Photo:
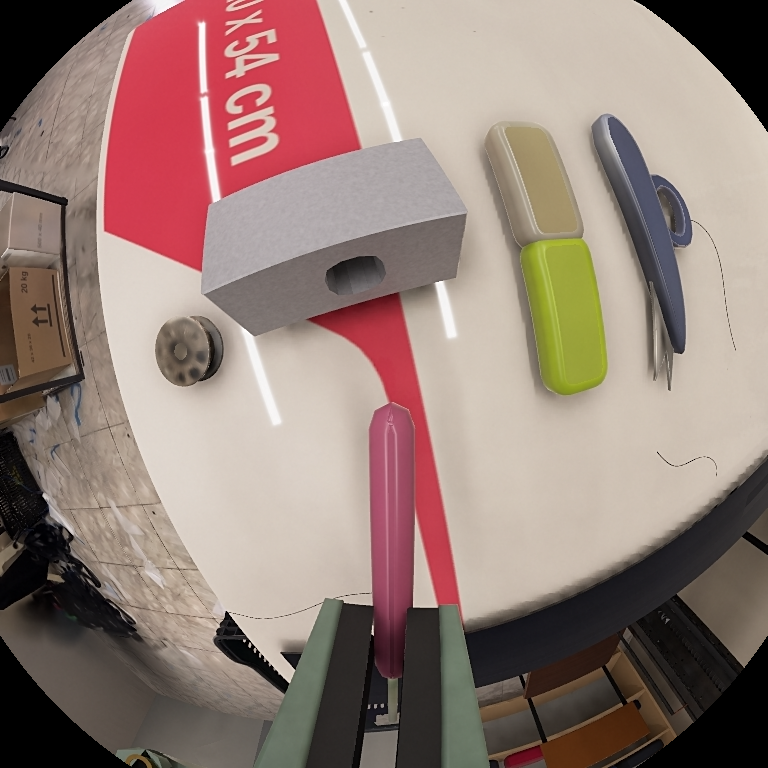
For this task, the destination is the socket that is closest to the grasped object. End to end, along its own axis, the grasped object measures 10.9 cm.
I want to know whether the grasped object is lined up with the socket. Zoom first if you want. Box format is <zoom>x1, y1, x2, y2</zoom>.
<zoom>260, 190, 700, 630</zoom>
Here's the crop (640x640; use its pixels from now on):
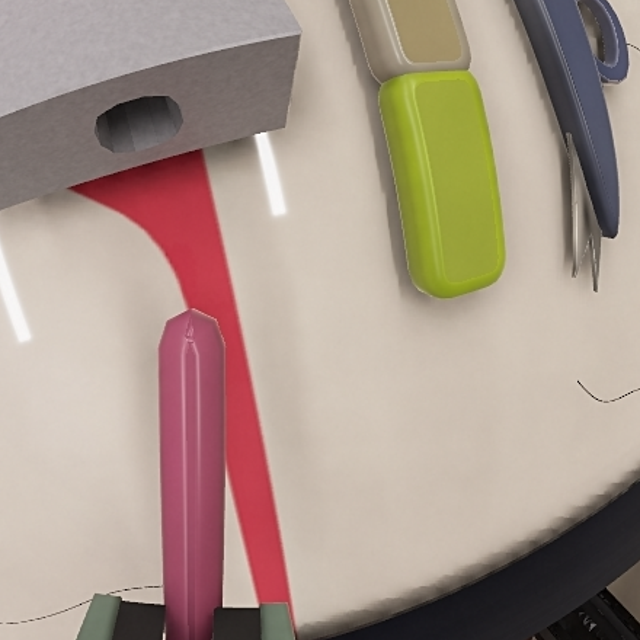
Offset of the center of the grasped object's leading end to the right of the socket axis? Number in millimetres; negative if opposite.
+0.5
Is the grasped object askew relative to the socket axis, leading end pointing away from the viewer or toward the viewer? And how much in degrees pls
13° toward
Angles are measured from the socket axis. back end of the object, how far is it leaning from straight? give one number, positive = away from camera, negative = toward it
+13°
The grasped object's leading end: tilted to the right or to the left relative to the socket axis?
right
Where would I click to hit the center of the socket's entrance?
[139, 126]
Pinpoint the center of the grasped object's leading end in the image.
[191, 308]
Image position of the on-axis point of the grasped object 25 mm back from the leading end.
[193, 470]
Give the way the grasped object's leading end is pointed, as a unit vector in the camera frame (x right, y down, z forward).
[-0.01, -1.00, 0.04]
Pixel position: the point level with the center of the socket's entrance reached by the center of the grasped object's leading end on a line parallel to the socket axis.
[142, 125]
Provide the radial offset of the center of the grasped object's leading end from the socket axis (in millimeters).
0.5
